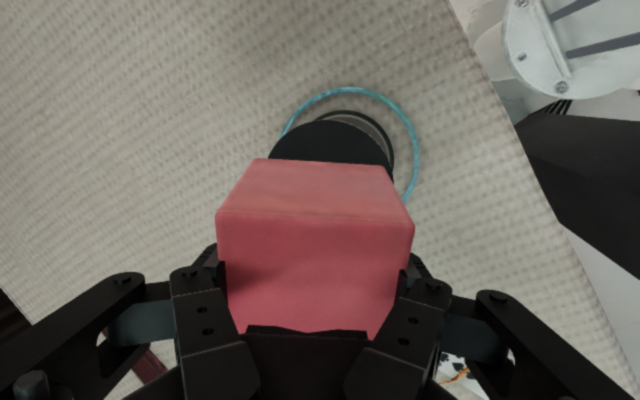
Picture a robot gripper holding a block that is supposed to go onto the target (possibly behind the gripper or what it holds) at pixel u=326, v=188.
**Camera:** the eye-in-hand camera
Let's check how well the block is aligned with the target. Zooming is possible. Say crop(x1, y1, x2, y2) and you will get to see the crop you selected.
crop(190, 110, 450, 370)
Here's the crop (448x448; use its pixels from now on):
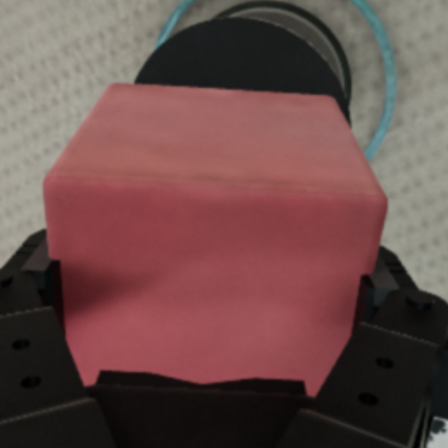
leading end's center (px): [213, 188]
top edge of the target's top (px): [235, 16]
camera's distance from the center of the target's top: 21.4 cm
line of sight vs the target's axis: 18°
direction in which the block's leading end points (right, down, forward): [0.01, -0.39, 0.92]
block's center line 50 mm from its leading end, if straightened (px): [172, 257]
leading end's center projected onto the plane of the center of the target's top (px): [228, 162]
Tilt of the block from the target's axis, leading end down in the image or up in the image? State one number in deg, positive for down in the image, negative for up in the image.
-6
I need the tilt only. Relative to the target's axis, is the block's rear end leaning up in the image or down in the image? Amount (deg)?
down, 6°
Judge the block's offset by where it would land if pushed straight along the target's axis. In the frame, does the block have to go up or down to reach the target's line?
It has to go up in the frame.
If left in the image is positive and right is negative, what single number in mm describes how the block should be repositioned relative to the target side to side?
-2.1 mm
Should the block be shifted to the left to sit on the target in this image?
No
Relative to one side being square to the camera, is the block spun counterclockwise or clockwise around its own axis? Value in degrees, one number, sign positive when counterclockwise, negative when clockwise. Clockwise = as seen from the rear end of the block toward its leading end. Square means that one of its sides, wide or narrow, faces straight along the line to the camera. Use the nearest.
-1
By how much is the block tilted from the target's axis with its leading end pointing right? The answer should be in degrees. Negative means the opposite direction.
-10
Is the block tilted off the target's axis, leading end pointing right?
no
